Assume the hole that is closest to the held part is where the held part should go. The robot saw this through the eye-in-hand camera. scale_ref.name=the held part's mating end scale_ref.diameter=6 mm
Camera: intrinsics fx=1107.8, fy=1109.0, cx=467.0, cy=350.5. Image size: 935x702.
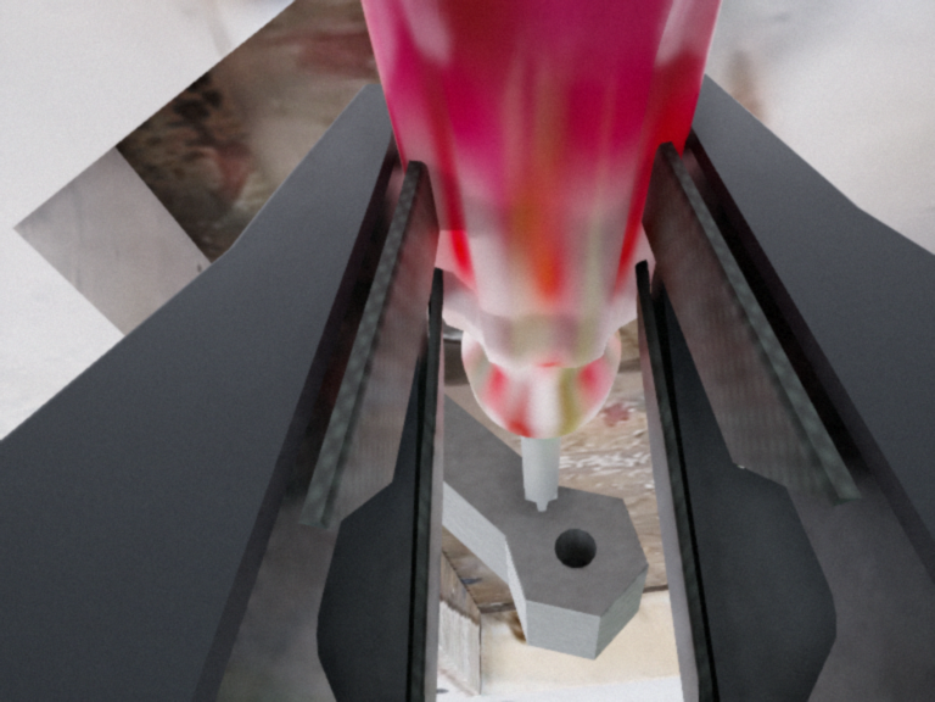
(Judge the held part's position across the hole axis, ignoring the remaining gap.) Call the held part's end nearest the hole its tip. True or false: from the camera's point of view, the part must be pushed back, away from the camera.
False

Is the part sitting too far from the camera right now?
Yes

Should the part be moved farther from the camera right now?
No

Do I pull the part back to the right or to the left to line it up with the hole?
right

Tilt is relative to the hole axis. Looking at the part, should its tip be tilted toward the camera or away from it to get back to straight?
toward

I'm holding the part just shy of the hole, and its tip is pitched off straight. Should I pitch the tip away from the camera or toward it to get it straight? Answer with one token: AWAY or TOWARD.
TOWARD

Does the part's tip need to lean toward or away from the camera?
It needs to lean toward the camera.
